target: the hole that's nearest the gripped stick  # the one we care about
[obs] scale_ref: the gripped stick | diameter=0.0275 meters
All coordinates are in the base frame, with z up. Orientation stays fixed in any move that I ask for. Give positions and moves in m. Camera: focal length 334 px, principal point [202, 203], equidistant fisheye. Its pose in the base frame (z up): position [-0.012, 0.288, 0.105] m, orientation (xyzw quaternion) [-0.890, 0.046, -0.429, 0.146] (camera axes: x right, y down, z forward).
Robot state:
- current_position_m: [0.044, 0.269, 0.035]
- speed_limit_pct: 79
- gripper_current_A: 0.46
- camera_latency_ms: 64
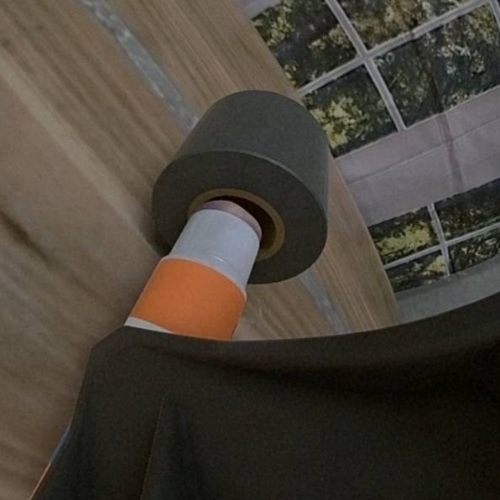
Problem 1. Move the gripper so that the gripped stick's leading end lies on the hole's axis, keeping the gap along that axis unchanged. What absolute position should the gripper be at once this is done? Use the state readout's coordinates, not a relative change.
[0.047, 0.266, 0.035]
